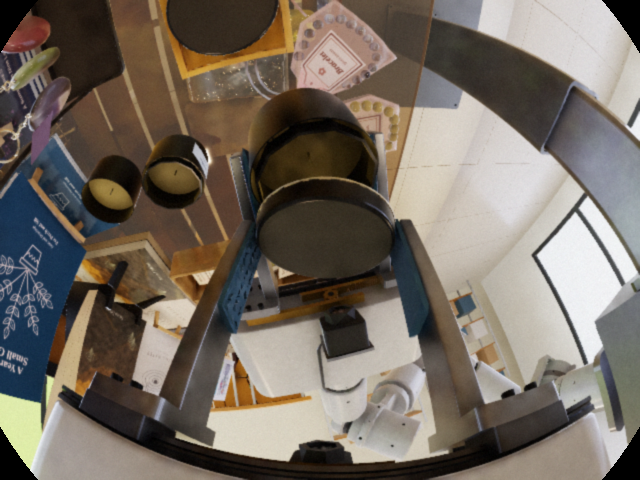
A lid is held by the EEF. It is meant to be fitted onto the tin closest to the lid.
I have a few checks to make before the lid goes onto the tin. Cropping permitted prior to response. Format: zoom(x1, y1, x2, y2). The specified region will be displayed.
zoom(180, 90, 400, 310)
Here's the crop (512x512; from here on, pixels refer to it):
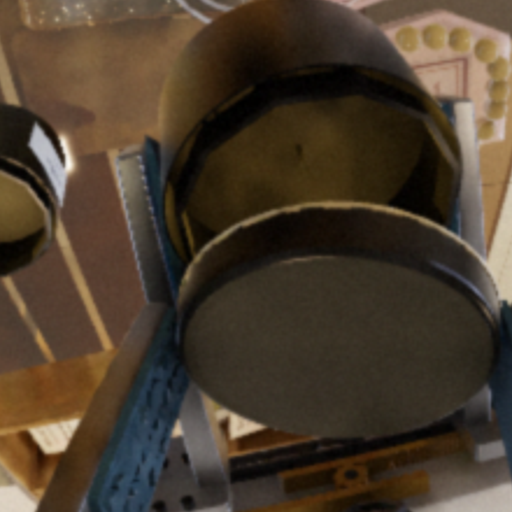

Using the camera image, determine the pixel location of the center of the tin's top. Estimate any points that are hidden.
(323, 219)

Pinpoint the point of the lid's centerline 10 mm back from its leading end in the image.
(338, 364)

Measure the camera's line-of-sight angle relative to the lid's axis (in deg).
52°

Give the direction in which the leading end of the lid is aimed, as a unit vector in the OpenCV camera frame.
[0.03, -0.81, 0.58]

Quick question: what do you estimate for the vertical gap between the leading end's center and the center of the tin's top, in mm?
13.9 mm

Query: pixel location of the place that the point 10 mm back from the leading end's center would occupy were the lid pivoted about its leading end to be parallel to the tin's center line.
(351, 363)

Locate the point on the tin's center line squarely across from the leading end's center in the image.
(339, 266)

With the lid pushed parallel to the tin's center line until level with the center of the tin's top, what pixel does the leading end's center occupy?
(324, 277)

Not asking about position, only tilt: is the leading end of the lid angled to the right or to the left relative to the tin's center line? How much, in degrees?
Right, 15°

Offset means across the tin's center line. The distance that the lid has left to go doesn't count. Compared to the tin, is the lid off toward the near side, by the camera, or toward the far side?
Toward the far side, 16.9 mm.
